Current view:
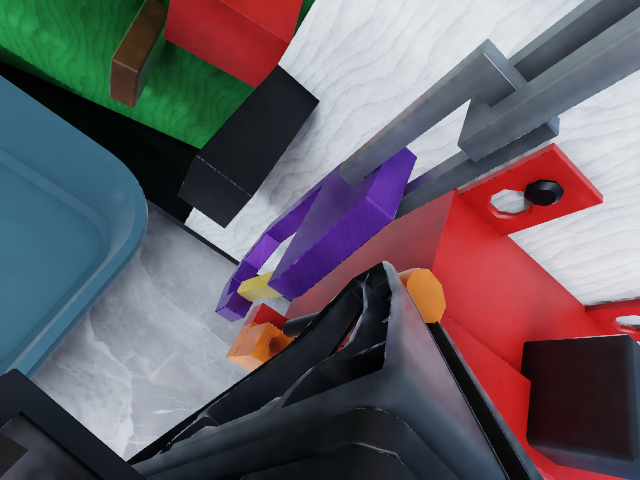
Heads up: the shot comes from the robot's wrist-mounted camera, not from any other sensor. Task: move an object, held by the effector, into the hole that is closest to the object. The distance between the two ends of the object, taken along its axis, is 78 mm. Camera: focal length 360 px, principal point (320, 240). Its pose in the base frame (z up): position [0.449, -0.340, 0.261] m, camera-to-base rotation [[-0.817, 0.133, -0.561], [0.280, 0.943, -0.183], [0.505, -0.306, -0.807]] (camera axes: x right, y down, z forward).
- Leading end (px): (285, 330)
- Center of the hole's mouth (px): (278, 345)
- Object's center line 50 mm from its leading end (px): (360, 311)
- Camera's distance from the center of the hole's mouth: 17.2 cm
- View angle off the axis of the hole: 24°
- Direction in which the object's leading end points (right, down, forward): [-0.57, 0.31, 0.76]
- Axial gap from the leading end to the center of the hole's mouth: 10.1 mm
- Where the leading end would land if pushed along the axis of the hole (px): (276, 332)

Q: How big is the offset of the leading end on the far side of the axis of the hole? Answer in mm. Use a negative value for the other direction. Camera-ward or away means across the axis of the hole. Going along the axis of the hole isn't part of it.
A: -0.3

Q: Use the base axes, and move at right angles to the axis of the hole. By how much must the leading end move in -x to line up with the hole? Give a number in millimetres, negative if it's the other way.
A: -0.3

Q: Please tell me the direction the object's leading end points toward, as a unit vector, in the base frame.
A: [0.08, 0.00, -1.00]

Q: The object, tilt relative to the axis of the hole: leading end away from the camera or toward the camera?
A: Toward

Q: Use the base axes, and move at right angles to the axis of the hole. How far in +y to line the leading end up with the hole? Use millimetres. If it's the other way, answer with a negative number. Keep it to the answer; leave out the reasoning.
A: 5.9

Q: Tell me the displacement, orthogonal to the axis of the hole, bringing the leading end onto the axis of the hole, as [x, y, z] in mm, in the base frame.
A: [0.3, 5.9, 0.0]
